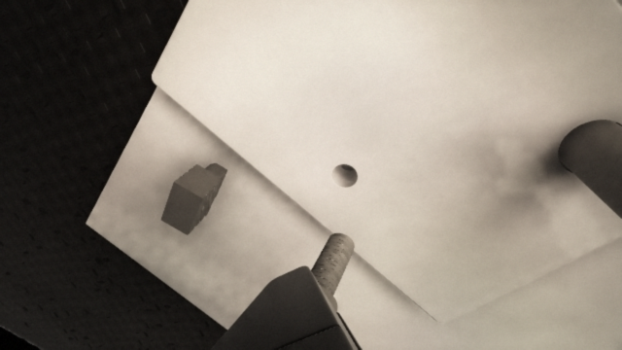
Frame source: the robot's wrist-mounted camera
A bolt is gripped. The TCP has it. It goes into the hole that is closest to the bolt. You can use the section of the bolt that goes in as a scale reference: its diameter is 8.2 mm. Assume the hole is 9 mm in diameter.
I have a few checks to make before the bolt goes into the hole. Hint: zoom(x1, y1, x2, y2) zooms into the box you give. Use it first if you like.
zoom(260, 150, 420, 310)
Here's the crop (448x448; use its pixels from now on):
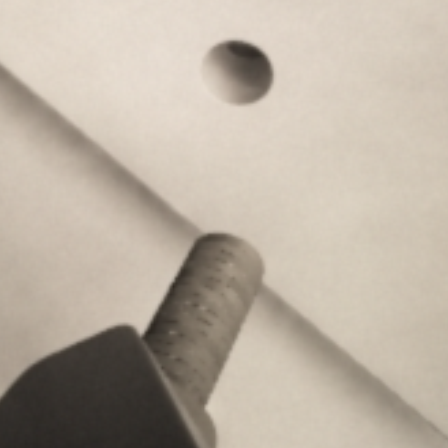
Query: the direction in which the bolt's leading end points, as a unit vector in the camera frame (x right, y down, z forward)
[0.41, -0.52, 0.75]
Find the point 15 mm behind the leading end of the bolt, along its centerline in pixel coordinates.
[174, 368]
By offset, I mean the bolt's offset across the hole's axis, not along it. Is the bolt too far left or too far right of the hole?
right
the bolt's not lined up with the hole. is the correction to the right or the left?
to the left
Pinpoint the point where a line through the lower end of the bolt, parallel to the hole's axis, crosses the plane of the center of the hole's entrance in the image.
[257, 141]
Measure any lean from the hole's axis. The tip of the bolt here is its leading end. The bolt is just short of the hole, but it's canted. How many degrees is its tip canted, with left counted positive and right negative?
-9°
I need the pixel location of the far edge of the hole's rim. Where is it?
[228, 103]
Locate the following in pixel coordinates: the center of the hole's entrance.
[236, 74]
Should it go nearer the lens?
Yes
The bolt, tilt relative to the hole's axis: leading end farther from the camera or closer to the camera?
Closer
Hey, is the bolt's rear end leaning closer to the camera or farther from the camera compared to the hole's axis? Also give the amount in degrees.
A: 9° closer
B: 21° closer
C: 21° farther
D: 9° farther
D
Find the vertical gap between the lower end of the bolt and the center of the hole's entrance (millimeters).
25 mm
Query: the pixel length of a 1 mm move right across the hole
7.9
